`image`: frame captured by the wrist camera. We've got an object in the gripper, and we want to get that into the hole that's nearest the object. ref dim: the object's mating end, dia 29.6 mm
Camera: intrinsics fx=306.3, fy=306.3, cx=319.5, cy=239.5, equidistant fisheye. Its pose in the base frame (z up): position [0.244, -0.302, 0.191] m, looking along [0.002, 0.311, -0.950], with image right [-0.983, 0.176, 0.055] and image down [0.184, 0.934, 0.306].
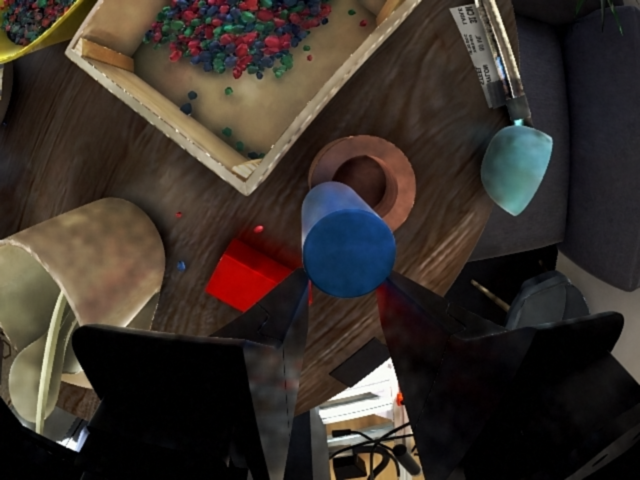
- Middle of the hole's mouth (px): (364, 190)
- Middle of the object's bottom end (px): (331, 211)
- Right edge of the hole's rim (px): (398, 190)
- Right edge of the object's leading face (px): (361, 210)
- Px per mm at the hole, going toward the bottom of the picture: 2.0
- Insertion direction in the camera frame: [-0.06, -0.31, 0.95]
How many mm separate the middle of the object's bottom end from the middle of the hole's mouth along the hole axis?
Hard to tell when looking along the axis: about 0 to 9 mm. A look from the side would help.
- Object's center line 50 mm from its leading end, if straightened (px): (345, 243)
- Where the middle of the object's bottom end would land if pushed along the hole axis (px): (331, 209)
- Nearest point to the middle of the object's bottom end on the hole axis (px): (366, 191)
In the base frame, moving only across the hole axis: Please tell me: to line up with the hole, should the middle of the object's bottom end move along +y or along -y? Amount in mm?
-y, 6.7 mm
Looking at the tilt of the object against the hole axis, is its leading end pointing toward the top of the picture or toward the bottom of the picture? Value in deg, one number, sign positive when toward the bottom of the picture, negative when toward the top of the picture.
-1
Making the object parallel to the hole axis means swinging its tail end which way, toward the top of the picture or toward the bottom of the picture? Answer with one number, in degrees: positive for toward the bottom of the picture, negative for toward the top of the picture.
-1
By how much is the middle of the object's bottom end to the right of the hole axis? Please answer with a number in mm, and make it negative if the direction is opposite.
-16.9
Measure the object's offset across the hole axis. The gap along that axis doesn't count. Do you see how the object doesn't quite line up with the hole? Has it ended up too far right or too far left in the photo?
It's ended up too far left.
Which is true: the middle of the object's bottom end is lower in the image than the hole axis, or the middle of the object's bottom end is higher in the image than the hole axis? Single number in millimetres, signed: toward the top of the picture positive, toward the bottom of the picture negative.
-9.9
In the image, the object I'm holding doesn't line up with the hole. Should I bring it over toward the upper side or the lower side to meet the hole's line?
upper
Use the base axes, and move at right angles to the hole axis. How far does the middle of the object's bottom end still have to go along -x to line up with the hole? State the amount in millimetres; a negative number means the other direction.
18.4
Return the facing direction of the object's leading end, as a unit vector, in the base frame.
[0.00, -0.01, -1.00]
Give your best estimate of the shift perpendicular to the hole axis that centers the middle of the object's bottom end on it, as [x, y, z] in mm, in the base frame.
[-18.4, -6.7, 0.0]
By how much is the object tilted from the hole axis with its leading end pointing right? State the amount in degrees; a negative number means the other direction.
0
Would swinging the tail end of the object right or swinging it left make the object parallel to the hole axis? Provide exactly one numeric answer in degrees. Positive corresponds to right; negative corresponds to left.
0
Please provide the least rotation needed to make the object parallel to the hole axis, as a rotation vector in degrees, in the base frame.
[1, 0, 0]
